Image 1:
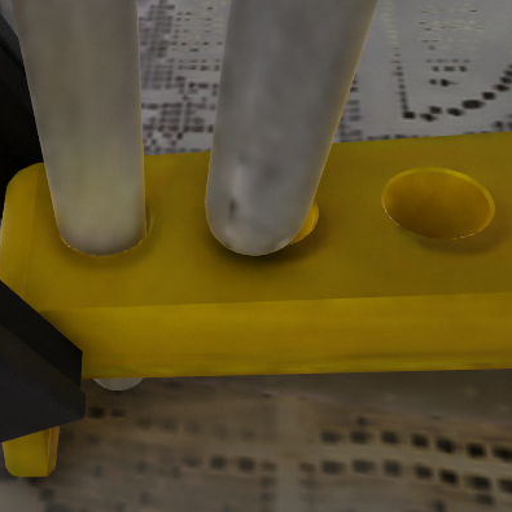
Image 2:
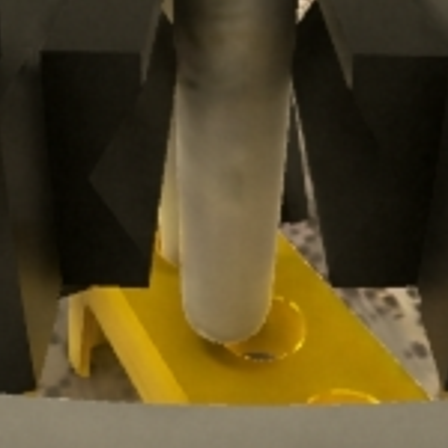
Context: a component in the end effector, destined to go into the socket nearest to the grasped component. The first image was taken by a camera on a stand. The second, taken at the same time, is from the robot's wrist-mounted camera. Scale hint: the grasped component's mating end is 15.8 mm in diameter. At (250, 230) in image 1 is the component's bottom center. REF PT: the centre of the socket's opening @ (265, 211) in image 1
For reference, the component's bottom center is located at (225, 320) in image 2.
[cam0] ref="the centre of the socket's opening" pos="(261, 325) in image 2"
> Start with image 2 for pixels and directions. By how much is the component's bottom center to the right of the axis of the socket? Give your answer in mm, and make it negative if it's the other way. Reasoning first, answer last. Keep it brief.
Bottom at (225, 320), socket at (261, 325)
Gap along the axis ≈ 1.3 mm
Pushed straight in, it lands at (225, 324)
Its miss has a component of 36.0 px to the left
Scale that way ≈ 5.44 px/mm
Offset = 36.0 / 5.44 = 6.6 mm
=> -6.6
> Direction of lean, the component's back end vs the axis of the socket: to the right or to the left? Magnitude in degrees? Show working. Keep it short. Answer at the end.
Bottom at (225, 320)
50 mm back along its center line: (233, 97)
If it were straight, that would be at (229, 87)
The difference has a component of 4.1 px to the right
At about 6.92 px/mm, that's 4.1 / 6.92 = 0.6 mm
Its back end leans asin(0.6 / 50) = 1° that way, so its bottom points to the left
=> Right, 1 degree
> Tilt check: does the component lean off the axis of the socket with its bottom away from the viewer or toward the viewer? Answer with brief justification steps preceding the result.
Bottom at (225, 320)
50 mm back along its center line: (233, 97)
If it were straight, that would be at (229, 87)
The difference has a component of 9.4 px toward the viewer
At about 3.57 px/mm, that's 9.4 / 3.57 = 2.6 mm
Its back end leans asin(2.6 / 50) = 3° that way, so its bottom points away from the viewer
=> Away
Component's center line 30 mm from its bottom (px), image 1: (289, 58)
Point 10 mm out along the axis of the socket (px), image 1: (273, 162)
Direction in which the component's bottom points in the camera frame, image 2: [-0.01, 0.85, 0.53]
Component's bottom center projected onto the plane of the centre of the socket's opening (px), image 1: (249, 236)
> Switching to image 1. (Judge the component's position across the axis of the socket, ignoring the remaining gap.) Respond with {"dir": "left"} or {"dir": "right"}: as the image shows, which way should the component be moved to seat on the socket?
{"dir": "right"}
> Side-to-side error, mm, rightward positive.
-1.9 mm
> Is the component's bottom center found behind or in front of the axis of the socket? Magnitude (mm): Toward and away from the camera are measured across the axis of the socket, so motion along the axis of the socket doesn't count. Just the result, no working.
In front, 6.3 mm
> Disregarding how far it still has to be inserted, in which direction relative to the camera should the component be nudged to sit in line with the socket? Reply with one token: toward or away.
away
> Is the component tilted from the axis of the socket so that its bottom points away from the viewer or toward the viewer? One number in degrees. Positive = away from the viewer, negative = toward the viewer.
0
